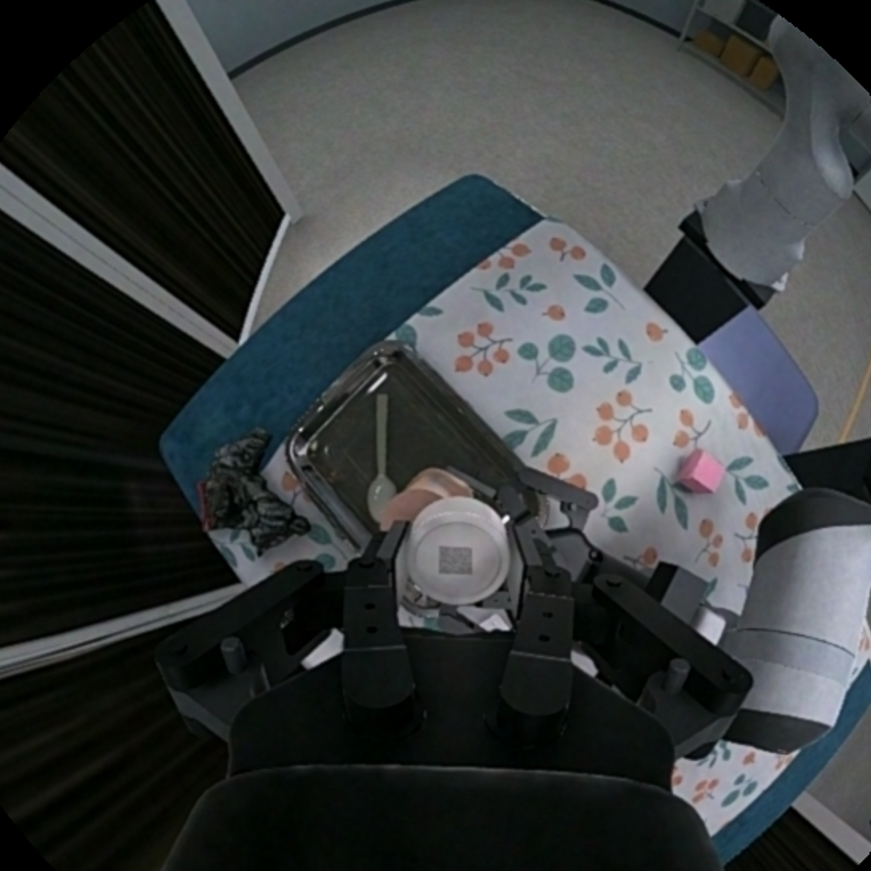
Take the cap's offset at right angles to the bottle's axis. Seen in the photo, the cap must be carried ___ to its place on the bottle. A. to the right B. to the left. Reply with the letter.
B
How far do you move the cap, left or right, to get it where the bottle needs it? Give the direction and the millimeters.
19.3 mm left
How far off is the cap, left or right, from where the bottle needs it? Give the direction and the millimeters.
19.3 mm right
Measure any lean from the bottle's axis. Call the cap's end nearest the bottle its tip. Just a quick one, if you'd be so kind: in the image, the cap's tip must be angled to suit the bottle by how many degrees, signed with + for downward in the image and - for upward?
+20°
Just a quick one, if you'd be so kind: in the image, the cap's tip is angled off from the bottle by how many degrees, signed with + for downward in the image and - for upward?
-20°
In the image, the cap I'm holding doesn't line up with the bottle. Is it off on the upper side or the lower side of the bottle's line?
lower
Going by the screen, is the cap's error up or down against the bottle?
The error is down on the screen.
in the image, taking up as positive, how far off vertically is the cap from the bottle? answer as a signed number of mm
-5.2 mm
